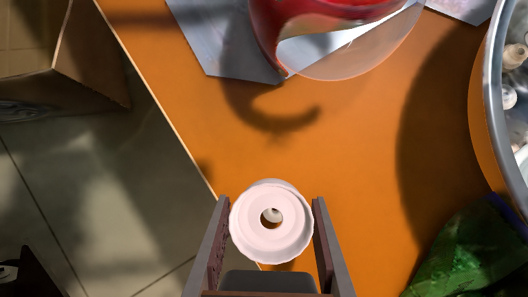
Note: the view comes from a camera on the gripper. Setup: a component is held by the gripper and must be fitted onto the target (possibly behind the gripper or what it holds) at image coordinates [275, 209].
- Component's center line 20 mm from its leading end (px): (270, 222)
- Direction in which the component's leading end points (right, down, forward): [0.04, -0.14, 0.99]
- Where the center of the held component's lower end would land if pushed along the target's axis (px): (271, 209)
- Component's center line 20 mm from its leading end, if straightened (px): (270, 214)
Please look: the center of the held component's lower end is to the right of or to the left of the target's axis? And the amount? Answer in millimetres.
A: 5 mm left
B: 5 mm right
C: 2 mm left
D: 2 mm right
C
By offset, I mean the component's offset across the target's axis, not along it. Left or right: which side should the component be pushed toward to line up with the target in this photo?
right
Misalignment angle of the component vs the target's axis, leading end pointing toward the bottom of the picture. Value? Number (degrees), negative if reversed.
-13
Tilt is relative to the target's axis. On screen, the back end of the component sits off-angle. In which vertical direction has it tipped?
Down
